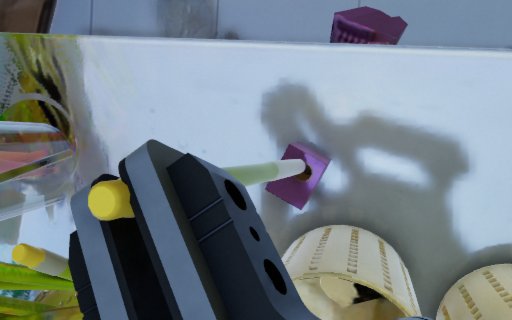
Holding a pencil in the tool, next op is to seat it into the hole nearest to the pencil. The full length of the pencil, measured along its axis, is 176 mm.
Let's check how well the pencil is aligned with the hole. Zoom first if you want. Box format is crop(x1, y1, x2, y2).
crop(260, 110, 360, 210)
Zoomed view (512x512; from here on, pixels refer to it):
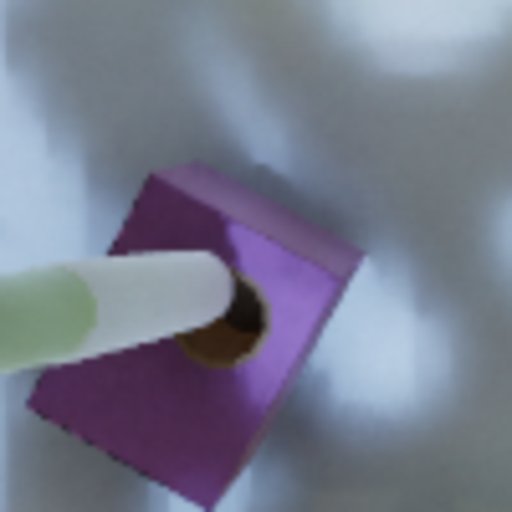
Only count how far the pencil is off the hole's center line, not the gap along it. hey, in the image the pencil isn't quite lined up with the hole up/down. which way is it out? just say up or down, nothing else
up
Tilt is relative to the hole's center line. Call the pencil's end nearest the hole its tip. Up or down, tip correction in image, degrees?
Up 3°
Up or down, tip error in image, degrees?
Down 3°
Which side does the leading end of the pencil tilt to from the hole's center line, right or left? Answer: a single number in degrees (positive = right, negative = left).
+3
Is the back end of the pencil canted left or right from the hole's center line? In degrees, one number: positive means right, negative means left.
-3
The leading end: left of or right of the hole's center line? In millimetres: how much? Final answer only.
left, 1.1 mm
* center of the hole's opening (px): (220, 318)
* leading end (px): (199, 287)
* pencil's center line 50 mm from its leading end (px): (85, 307)
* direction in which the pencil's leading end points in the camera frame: [0.27, -0.02, 0.96]
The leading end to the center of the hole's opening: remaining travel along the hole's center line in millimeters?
Unclear when looking along the axis: about 0 to 23 mm. A look from the side would help.
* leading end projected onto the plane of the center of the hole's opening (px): (210, 280)
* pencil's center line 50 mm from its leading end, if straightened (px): (115, 339)
